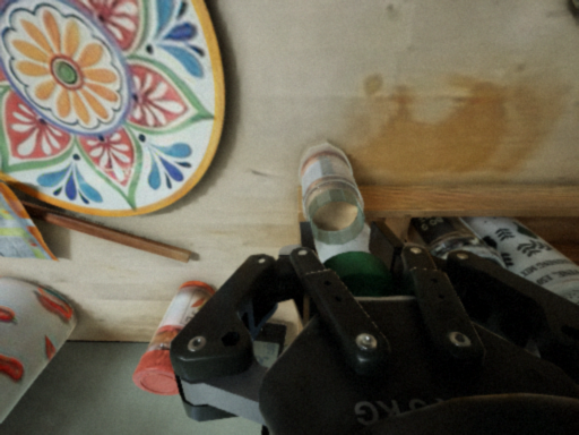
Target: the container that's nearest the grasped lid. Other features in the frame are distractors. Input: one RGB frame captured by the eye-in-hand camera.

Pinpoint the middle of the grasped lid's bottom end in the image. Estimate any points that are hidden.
(350, 279)
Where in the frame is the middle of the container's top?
(336, 223)
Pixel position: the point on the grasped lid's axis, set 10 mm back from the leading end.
(354, 293)
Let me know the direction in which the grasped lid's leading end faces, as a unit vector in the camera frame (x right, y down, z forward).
[0.01, -0.55, 0.84]
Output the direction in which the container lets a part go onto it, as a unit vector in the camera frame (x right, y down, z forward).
[0.02, -0.54, 0.84]
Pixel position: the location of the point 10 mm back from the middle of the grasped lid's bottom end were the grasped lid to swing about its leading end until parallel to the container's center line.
(354, 293)
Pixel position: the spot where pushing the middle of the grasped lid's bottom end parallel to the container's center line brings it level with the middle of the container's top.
(341, 240)
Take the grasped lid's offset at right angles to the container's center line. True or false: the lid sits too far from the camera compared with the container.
True
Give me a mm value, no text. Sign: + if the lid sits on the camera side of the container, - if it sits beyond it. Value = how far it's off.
-14.0
